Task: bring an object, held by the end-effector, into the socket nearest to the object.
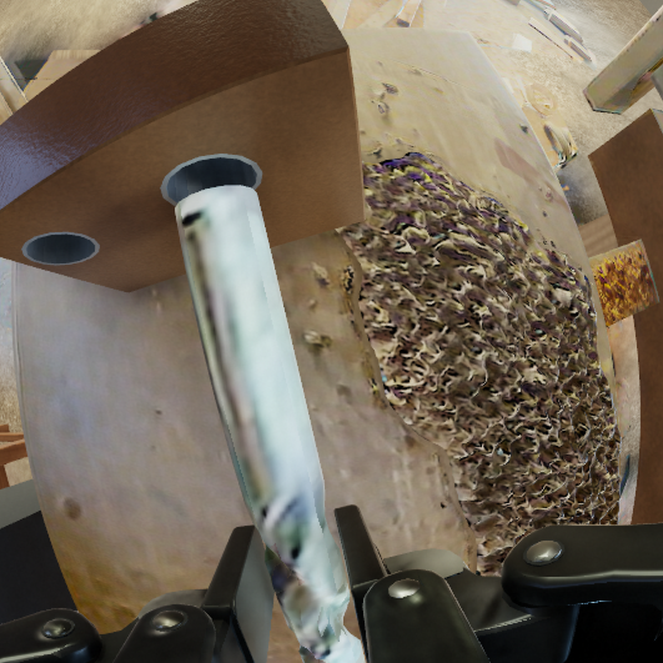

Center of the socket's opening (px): [211, 184]
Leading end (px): [215, 203]
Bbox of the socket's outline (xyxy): [165, 157, 256, 207]
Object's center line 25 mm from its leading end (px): [240, 318]
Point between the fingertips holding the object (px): [303, 547]
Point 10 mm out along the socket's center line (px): [218, 224]
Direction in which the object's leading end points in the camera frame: [-0.23, -0.97, 0.08]
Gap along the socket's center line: 5 mm
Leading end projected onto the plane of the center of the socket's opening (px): [212, 183]
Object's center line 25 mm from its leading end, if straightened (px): [236, 317]
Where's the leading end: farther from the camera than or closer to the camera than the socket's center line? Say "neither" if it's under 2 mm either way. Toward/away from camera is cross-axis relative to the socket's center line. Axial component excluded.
neither
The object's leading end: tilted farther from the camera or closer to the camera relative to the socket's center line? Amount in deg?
8 degrees closer
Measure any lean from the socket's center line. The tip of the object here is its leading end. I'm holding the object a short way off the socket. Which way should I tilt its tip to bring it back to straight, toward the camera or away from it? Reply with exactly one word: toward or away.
away
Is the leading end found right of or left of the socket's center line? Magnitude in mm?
0 mm
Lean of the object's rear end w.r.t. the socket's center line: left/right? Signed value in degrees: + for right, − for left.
+2
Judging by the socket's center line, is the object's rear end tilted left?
No
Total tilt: 8 degrees
